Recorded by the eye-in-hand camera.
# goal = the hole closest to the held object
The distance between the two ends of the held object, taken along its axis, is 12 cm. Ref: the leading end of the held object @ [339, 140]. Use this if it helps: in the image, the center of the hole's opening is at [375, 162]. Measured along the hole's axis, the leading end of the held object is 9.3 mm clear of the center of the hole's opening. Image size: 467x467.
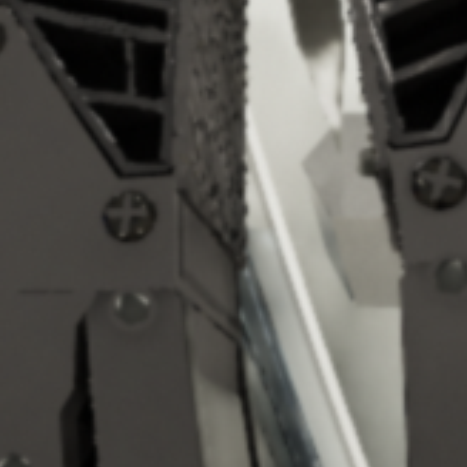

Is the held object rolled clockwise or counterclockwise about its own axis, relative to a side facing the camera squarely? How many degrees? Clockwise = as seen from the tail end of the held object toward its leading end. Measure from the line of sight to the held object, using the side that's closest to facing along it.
Can't tell exactly from this view: probably between 17° clockwise and 12° counterclockwise. I'd look again from closer, or from another side.
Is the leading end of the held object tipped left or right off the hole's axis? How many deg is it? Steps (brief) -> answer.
Leading end at [339, 140]
30 mm back along its center line: [323, 53]
If it were straight, that would be at [320, 50]
The difference has a component of 3.1 px right
At about 5.12 px/mm, that's 3.1 / 5.12 = 0.6 mm
Its tail end leans asin(0.6 / 30) = 1° that way, so its leading end points left
=> left, 1°
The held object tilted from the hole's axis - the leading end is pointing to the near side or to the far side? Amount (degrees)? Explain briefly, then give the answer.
If it were straight, the held object would be seen about 37° from end-on
It's seen about 35° from end-on
Its tail end leans 37 - 35 = 2° to the near side, so its leading end points to the far side
=> far side, 2°
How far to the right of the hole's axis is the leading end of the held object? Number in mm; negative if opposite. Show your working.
Leading end at [339, 140], hole at [375, 162]
Gap along the axis ≈ 9.3 mm
Pushed straight in, it lands at [344, 164]
Its miss has a component of 31.0 px left
Scale that way ≈ 4.38 px/mm
Offset = 31.0 / 4.38 = 7.1 mm
=> -7.1
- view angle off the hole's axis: 35°
